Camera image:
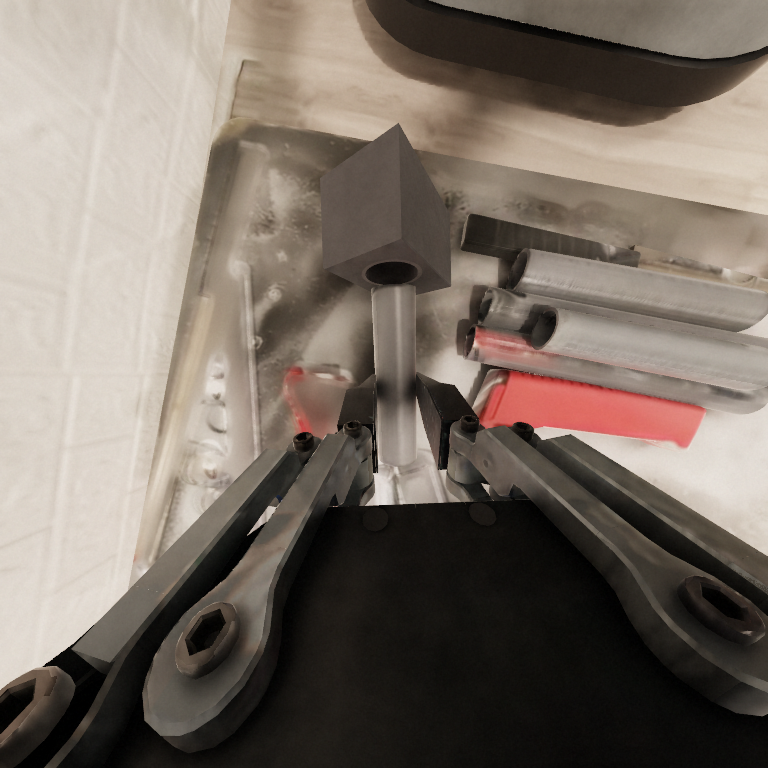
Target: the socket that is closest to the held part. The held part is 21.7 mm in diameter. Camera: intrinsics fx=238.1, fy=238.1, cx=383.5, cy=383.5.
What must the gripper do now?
Tilt the held part's rear end 10.7 degrees to the near side, pivoting on its leading end. Move the held part 1.9 mm to the near side. Then slide it straight in.
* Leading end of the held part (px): (393, 288)
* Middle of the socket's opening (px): (391, 274)
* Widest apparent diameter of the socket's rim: 53 px
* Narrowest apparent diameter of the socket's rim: 23 px
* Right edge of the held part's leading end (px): (415, 287)
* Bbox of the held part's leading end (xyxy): [371, 283, 415, 292]
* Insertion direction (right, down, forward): [-0.03, -1.00, -0.02]
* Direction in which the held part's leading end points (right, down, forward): [-0.04, -0.98, -0.21]
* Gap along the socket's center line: 6.1 mm
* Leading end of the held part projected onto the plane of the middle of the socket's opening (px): (393, 276)
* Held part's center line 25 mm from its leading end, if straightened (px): (394, 339)
